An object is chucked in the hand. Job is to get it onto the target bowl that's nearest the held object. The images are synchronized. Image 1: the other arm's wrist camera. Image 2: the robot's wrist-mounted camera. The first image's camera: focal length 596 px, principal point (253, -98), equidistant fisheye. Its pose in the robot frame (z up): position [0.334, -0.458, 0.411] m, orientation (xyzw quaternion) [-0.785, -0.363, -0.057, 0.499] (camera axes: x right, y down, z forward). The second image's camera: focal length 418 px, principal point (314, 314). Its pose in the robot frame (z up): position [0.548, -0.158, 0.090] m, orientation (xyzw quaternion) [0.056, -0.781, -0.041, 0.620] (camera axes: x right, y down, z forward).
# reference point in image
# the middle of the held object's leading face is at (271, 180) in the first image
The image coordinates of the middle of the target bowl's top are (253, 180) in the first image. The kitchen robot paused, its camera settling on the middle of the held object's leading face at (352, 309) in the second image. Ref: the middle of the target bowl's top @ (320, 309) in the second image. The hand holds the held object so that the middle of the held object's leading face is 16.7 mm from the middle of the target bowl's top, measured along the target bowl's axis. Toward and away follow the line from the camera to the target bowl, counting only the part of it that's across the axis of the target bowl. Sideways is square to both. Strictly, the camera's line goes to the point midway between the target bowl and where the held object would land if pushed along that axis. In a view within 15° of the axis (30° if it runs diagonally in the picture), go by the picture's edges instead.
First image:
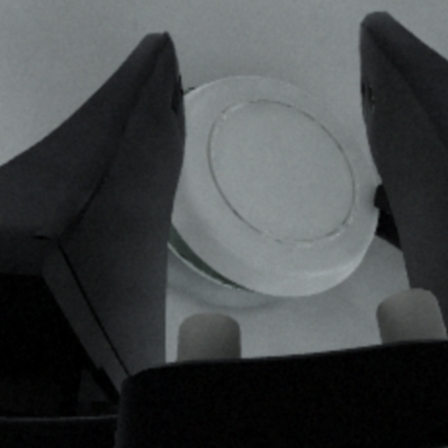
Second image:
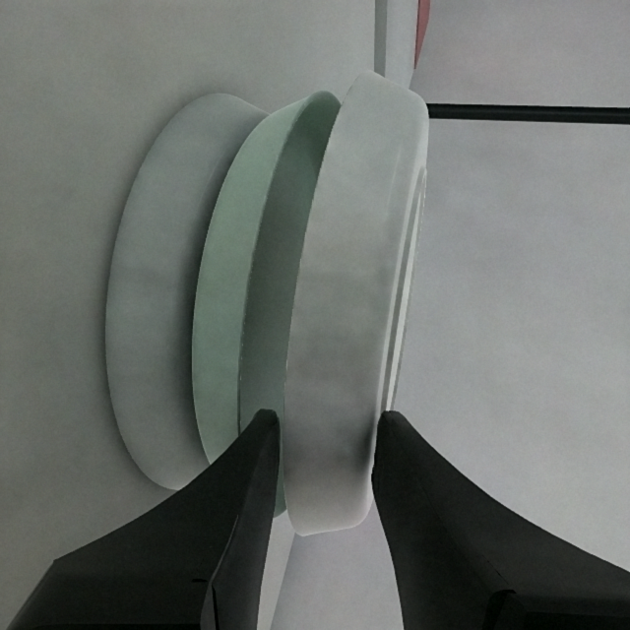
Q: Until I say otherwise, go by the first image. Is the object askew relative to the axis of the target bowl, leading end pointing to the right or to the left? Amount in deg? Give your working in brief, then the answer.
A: Leading end at (271, 180)
20 mm back along its center line: (285, 168)
If it were straight, that would be at (285, 168)
The difference has a component of 0.3 px to the right
At about 1.37 px/mm, that's 0.3 / 1.37 = 0.2 mm
Its rear end leans asin(0.2 / 20) = 1° that way, so its leading end points to the left
Answer: left, 1°

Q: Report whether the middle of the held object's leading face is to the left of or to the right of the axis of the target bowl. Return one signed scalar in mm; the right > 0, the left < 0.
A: +9.4

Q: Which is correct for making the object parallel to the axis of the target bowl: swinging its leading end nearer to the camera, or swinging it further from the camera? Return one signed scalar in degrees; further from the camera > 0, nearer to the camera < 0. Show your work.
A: Leading end at (271, 180)
20 mm back along its center line: (285, 168)
If it were straight, that would be at (285, 168)
The difference has a component of 0.3 px further from the camera
At about 1.02 px/mm, that's 0.3 / 1.02 = 0.3 mm
Its rear end leans asin(0.3 / 20) = 1° that way, so its leading end points nearer to the camera
Answer: +1
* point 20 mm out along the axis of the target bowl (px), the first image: (266, 169)
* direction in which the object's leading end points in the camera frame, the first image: [-0.47, 0.74, 0.49]
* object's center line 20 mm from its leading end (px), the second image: (397, 315)
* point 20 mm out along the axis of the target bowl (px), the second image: (362, 314)
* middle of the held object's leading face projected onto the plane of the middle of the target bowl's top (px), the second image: (316, 304)
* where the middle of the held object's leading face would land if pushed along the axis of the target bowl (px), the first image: (261, 190)

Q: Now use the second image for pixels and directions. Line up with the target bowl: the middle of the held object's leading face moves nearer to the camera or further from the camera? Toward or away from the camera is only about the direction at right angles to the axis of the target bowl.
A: further

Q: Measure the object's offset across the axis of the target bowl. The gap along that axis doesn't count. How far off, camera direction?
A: 9.3 mm too close to the camera.
